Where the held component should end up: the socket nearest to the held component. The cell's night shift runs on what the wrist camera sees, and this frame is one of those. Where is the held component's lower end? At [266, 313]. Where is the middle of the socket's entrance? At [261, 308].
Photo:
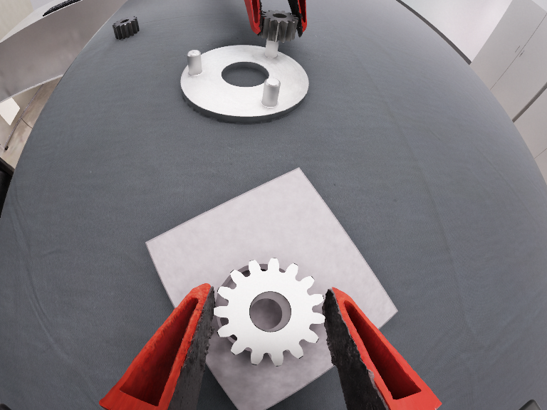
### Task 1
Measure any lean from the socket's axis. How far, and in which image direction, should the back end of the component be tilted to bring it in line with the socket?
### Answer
2° to the right

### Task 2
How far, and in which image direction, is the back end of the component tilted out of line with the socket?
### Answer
2° to the left

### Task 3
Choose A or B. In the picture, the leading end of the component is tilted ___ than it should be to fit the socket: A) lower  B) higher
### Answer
A

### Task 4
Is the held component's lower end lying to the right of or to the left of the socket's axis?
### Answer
right

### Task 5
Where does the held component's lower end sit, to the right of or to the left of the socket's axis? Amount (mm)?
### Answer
2 mm right

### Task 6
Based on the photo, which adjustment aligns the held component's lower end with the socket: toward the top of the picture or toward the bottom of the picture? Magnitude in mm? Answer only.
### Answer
3 mm up

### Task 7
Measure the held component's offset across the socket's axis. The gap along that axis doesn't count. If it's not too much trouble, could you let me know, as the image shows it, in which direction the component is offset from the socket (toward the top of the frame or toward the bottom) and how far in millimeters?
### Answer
Toward the bottom of the frame, 3 mm
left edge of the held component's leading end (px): [220, 312]
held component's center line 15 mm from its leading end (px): [268, 312]
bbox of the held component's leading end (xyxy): [221, 271, 310, 357]
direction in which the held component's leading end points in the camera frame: [-0.09, 0.46, 0.88]
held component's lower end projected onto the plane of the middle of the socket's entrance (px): [265, 313]
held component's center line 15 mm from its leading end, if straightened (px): [269, 314]
